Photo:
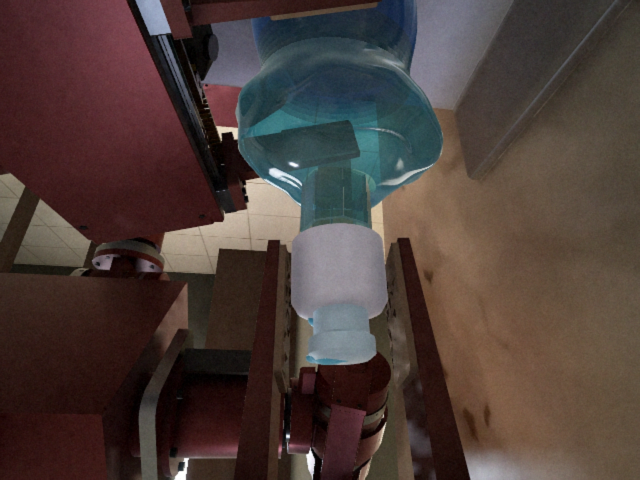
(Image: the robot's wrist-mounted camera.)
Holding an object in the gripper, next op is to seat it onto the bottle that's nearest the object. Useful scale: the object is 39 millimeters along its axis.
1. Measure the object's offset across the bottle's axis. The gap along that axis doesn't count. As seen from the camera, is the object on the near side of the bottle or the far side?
near
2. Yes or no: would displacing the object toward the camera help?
No
